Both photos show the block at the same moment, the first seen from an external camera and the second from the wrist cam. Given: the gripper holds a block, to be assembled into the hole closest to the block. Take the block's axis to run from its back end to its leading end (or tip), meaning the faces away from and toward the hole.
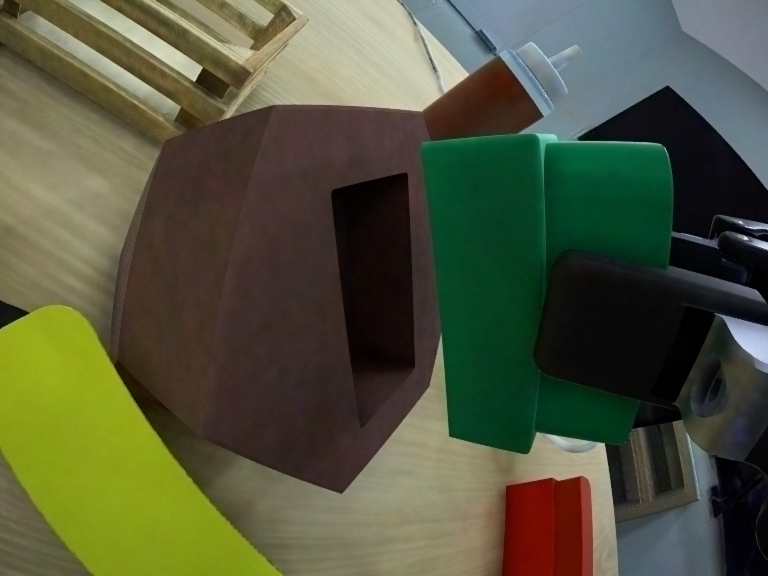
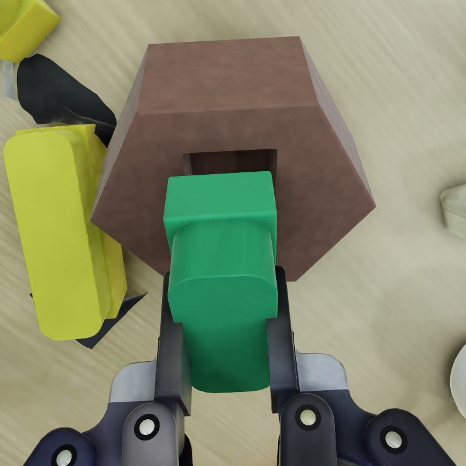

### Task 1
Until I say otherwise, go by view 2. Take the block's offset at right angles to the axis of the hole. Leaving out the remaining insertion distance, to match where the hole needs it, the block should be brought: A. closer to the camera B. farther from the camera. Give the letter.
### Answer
B
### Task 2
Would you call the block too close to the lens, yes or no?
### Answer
Yes
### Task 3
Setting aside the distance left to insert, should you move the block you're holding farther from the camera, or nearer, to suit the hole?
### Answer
Farther
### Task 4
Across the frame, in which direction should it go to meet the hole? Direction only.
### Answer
right
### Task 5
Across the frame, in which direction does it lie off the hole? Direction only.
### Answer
left
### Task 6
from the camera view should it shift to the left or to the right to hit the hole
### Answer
to the right
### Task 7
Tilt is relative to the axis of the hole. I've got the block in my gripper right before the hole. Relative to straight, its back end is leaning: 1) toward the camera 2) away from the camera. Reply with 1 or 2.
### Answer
1
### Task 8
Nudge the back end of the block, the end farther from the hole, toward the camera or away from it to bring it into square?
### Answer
Away from it
